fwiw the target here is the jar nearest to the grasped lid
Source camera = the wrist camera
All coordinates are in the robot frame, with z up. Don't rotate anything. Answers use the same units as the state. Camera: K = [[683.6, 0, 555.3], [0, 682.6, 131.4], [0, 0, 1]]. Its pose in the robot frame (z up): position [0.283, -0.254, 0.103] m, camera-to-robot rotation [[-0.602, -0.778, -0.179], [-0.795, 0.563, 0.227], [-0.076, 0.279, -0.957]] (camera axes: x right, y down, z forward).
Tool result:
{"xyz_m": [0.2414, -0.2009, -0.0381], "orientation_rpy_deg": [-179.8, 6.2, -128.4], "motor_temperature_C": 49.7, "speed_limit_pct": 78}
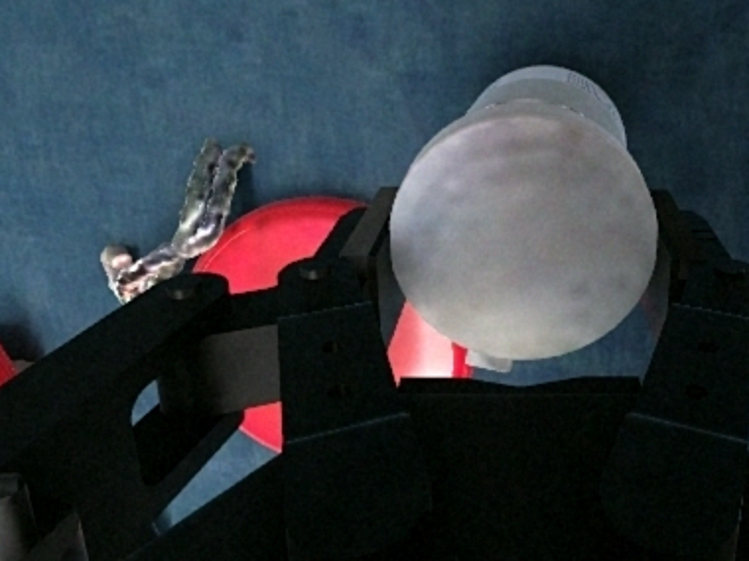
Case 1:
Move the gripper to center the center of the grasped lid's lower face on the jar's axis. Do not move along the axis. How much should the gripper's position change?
[-0.0017, 0.0038, 0.0000]
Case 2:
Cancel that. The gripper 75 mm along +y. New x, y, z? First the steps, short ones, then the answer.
Now at [0.2414, -0.2009, -0.0381]
Move by [0.0000, 0.0750, 0.0000]
x: 0.2414 + 0.0000 = 0.2414
y: -0.2009 + 0.0750 = -0.1259
z: -0.0381 + 0.0000 = -0.0381
Answer: [0.2414, -0.1259, -0.0381]
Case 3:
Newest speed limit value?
78%
